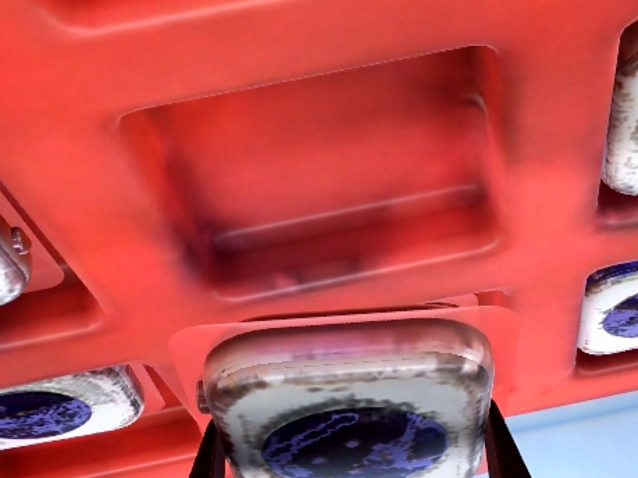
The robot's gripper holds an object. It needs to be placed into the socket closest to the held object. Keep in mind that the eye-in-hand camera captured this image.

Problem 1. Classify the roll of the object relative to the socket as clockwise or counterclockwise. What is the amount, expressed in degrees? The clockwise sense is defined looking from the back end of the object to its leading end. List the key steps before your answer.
Across its leading end, its midline runs from (218, 396) to (485, 377)
Matched to the socket, that would run from (220, 403) to (485, 371)
So it's rolled about 6° clockwise
Answer: clockwise, 6 degrees

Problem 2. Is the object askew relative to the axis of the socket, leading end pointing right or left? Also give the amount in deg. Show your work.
Leading end at (352, 387)
10 mm back along its center line: (356, 450)
If it were straight, that would be at (364, 452)
The difference has a component of 7.4 px left
At about 7.15 px/mm, that's 7.4 / 7.15 = 1.0 mm
Its back end leans asin(1.0 / 10) = 6° that way, so its leading end points right
Answer: right, 6 degrees

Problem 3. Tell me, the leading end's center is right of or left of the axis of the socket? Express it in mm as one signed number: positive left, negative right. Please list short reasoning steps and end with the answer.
Leading end at (352, 387), socket at (335, 192)
Gap along the axis ≈ 34.0 mm
Pushed straight in, it lands at (320, 196)
Its miss has a component of 16.0 px left
Scale that way ≈ 6.16 px/mm
Offset = 16.0 / 6.16 = 2.6 mm
Answer: 2.6

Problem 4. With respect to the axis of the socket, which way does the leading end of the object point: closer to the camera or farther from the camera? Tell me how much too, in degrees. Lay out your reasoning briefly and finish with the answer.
If it were straight, the object would be seen about 67° from end-on
It's seen about 61° from end-on
Its back end leans 67 - 61 = 6° closer to the camera, so its leading end points farther from the camera
Answer: farther, 6 degrees

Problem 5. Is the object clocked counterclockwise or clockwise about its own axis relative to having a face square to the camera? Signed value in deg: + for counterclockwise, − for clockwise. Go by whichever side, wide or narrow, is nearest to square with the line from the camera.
1

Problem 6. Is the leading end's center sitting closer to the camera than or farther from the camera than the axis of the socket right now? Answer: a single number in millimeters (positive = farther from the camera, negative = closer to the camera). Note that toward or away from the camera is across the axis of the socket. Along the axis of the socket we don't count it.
0.2

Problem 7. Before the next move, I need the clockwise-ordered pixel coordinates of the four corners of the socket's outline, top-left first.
(95, 121), (510, 37), (509, 244), (206, 307)

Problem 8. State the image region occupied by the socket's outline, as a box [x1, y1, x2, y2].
[95, 37, 510, 307]

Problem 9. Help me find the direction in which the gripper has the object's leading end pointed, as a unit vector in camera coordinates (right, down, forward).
[-0.09, -0.81, 0.59]

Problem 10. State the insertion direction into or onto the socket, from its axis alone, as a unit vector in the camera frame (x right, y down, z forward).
[-0.19, -0.85, 0.49]

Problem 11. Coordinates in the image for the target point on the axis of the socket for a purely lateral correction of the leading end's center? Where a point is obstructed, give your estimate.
(370, 383)
